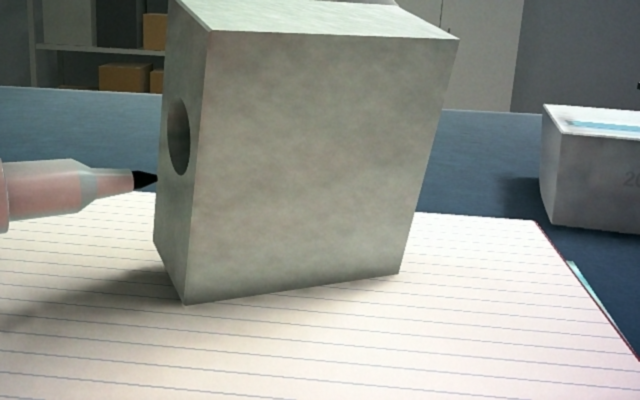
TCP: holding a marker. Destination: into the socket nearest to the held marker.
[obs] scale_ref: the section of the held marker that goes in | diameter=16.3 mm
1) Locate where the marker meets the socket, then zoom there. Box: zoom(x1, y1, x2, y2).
zoom(10, 80, 280, 350)
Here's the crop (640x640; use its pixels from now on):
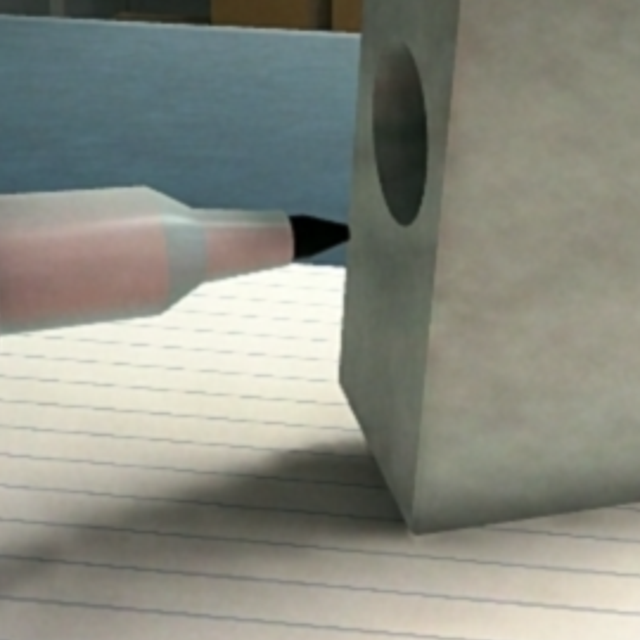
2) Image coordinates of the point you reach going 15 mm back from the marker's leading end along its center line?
(185, 247)
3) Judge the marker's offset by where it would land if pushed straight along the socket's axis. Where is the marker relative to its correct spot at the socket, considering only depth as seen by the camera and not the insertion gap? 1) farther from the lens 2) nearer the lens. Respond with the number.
2
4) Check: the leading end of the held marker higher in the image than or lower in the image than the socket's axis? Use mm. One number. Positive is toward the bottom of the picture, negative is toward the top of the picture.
9.4
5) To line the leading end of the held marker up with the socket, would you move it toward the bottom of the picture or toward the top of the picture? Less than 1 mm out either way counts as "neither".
up
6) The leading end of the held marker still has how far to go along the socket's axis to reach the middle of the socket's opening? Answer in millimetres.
6.3 mm
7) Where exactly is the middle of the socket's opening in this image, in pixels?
(398, 132)
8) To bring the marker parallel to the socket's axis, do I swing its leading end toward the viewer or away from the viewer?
toward
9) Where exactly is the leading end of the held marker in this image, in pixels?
(347, 232)
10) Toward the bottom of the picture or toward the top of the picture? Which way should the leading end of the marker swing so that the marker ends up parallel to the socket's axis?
down
